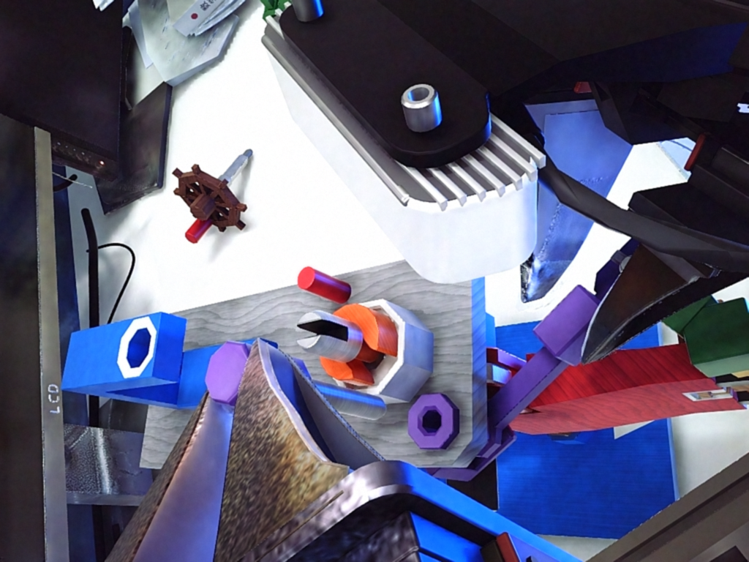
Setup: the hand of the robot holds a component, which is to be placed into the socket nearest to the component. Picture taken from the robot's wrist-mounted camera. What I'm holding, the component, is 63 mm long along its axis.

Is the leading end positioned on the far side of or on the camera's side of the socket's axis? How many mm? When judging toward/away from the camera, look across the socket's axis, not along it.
camera's side, 2.3 mm

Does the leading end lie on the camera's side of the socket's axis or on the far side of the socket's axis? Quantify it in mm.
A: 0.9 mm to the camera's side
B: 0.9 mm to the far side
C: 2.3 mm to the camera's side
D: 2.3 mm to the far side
C

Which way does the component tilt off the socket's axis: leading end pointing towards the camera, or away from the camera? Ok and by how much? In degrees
away, 4°
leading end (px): [381, 409]
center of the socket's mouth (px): [429, 420]
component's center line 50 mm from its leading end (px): [266, 381]
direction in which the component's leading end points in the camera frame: [0.56, 0.29, 0.78]
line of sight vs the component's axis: 34°
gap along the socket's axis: 29.8 mm
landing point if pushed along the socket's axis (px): [435, 422]
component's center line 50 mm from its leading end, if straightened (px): [256, 380]
